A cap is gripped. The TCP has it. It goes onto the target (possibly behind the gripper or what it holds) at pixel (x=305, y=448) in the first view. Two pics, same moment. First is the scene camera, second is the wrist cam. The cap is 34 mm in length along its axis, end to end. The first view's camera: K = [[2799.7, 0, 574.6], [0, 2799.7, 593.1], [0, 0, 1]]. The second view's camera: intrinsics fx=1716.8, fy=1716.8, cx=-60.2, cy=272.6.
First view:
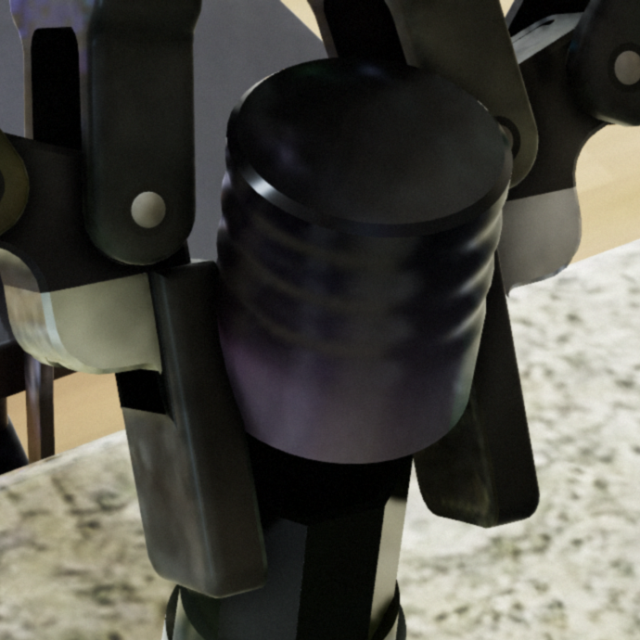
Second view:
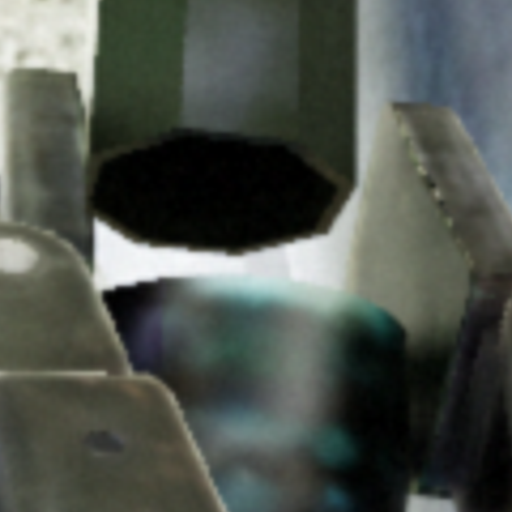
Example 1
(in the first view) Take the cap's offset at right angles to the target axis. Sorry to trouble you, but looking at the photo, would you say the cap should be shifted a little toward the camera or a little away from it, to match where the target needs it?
away
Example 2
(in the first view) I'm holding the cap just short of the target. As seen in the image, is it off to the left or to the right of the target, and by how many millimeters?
To the right, 3 mm
